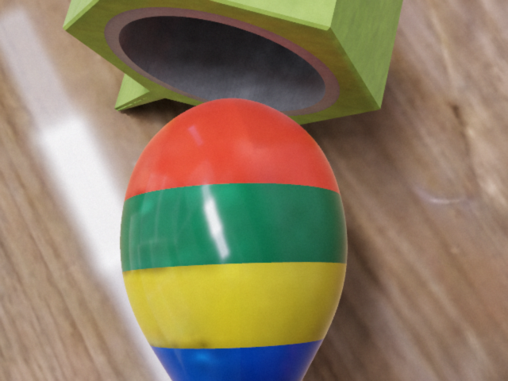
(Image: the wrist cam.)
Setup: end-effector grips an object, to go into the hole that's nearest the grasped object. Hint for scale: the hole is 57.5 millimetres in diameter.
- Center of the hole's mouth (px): x=222, y=70
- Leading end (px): x=230, y=101
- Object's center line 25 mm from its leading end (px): x=232, y=194
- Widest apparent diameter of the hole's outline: 214 px
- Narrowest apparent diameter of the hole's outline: 77 px
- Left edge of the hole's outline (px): x=119, y=41
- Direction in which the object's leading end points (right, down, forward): [-0.03, -0.99, 0.17]
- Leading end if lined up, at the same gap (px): x=214, y=101
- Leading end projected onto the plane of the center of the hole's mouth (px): x=238, y=70
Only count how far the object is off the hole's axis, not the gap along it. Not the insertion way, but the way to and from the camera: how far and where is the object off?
3.6 mm too close to the camera
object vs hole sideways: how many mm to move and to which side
4.1 mm, left
